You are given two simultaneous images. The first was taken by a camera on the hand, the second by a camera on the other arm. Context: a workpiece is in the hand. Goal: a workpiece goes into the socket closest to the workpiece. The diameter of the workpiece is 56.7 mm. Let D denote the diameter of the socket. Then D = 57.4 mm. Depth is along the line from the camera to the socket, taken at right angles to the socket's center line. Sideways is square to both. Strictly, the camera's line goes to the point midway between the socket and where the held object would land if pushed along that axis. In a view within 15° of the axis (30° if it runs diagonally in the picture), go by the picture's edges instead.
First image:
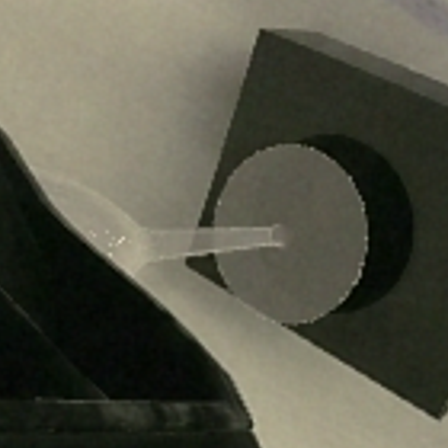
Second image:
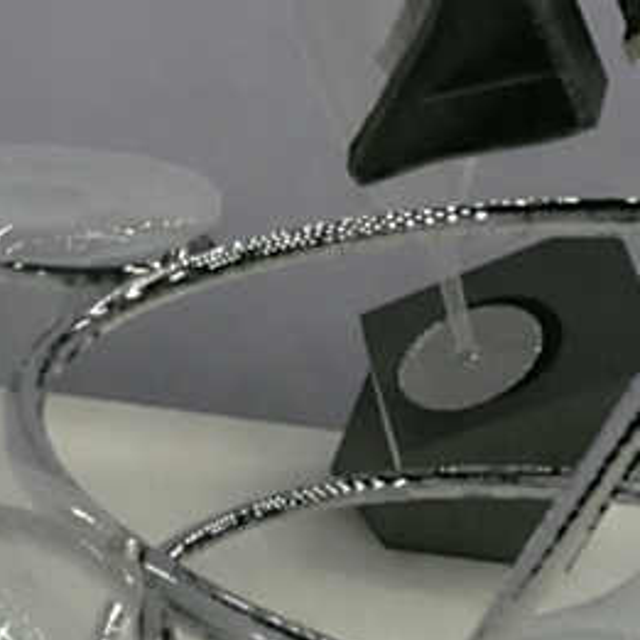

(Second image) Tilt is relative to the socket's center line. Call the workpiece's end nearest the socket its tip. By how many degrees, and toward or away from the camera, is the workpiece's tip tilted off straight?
5 degrees, toward the camera.
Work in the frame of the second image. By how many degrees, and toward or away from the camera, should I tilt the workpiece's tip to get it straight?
5 degrees, away from the camera.
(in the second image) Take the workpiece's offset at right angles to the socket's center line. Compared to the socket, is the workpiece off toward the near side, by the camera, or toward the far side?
Toward the near side, 8.4 mm.
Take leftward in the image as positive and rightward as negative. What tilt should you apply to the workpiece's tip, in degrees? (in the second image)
5°
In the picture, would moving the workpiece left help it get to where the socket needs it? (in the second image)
No
